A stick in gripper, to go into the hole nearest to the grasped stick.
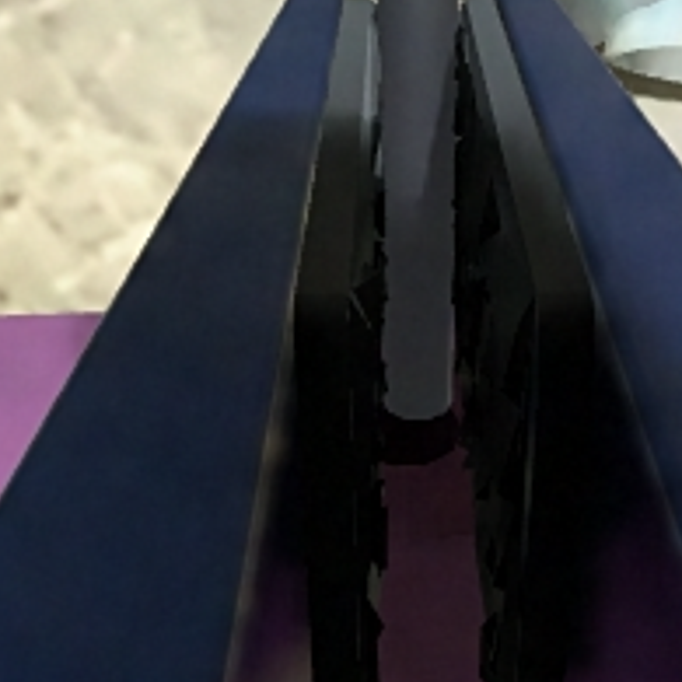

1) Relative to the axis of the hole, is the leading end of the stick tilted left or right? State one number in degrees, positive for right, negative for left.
-1.4

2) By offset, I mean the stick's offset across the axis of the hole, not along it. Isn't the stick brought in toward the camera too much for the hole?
No

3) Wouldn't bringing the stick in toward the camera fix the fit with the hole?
Yes

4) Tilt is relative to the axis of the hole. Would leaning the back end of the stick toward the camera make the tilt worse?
No
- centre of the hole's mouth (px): (407, 430)
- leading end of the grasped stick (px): (417, 400)

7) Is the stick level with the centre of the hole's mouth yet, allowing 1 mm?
yes
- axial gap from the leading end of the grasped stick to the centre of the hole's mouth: 1 mm
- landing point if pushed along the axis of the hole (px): (417, 406)
